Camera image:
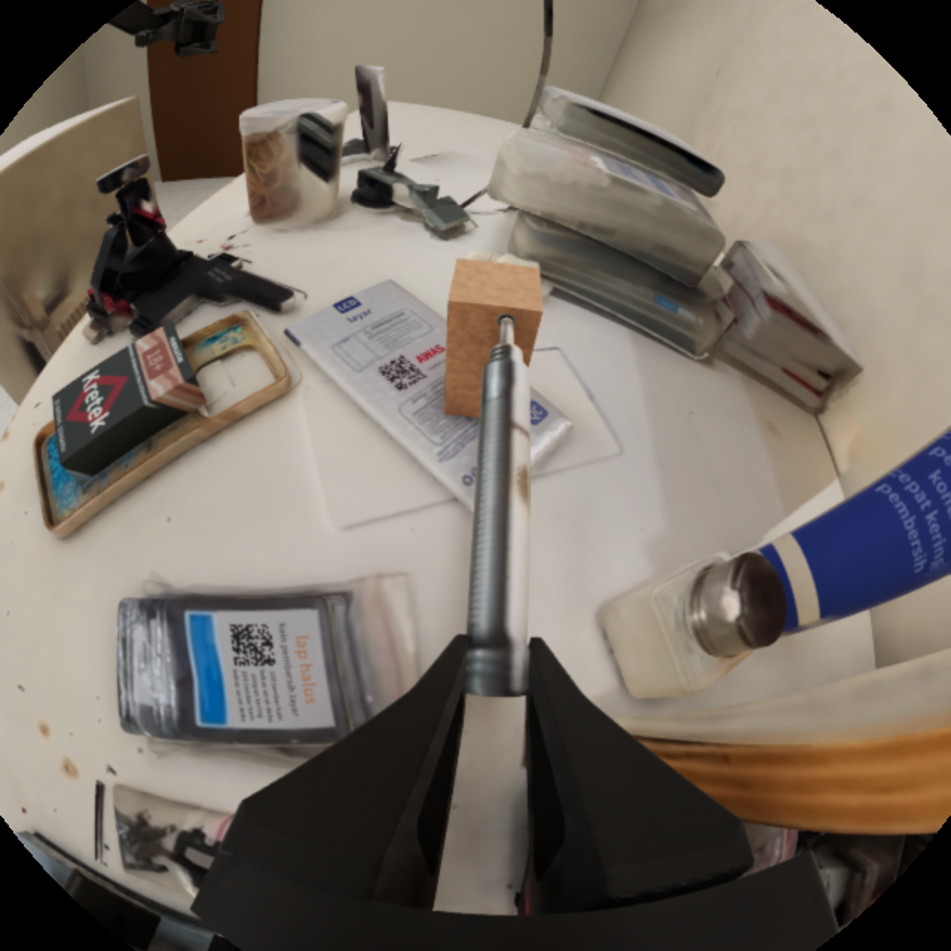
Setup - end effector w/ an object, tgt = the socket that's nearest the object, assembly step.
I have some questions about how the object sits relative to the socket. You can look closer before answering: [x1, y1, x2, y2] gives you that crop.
[420, 260, 570, 410]
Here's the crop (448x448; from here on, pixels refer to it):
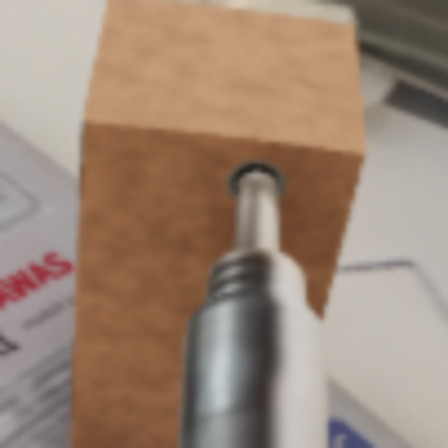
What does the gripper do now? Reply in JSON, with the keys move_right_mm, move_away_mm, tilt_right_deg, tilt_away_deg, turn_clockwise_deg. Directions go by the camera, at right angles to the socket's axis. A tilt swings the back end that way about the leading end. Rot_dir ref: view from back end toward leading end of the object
{"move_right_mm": -0.2, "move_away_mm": 3.3, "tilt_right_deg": 0, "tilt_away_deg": -6, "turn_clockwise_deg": 0}
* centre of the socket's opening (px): (256, 183)
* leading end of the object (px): (257, 185)
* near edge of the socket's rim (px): (256, 164)
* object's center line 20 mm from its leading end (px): (255, 297)
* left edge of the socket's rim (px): (231, 183)
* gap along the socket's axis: 5 mm
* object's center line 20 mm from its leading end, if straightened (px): (255, 285)
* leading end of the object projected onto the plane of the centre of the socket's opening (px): (257, 164)
